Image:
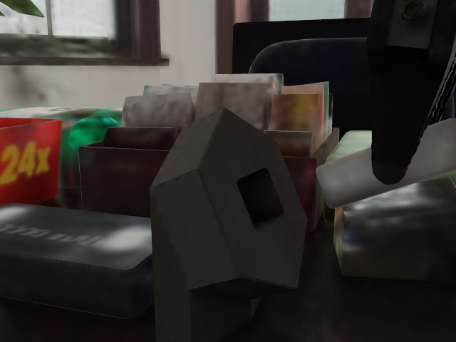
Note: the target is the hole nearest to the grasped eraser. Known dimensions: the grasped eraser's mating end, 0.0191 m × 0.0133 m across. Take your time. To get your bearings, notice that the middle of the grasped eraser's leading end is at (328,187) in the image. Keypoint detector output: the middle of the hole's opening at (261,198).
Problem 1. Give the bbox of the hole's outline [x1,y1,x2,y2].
[235, 166, 285, 233]

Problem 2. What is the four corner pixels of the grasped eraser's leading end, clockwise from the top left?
(311,168), (330,167), (343,205), (325,210)

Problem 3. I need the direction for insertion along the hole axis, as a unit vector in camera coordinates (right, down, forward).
[-0.80, 0.32, 0.52]

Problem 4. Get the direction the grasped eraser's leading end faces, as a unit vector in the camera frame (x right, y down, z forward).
[-0.79, 0.33, 0.52]

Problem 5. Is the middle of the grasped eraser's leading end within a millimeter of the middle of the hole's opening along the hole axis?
No

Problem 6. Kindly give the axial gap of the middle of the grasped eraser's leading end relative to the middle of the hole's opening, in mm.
20.3 mm

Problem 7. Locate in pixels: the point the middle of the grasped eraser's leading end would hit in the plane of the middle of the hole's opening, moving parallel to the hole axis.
(273,205)

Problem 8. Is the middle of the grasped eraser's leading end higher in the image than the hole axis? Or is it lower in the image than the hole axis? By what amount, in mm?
Lower, 3.6 mm

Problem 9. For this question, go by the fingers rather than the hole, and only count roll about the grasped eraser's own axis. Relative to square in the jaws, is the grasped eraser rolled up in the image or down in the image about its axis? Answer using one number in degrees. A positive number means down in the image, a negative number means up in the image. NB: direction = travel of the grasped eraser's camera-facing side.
-7.7

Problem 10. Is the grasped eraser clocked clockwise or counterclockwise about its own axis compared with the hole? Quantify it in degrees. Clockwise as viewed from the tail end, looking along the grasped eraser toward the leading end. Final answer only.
Clockwise, 10.1 degrees

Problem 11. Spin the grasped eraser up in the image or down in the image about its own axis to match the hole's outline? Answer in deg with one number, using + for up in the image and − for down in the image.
-10.1

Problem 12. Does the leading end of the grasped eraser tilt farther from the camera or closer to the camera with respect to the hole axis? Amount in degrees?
Farther, 0.1 degrees

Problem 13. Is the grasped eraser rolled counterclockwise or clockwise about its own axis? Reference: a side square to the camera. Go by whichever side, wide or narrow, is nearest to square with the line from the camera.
Clockwise

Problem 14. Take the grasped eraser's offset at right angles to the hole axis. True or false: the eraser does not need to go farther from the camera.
True

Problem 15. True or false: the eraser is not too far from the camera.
False

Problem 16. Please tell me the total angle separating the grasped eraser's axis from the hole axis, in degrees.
0.8 degrees
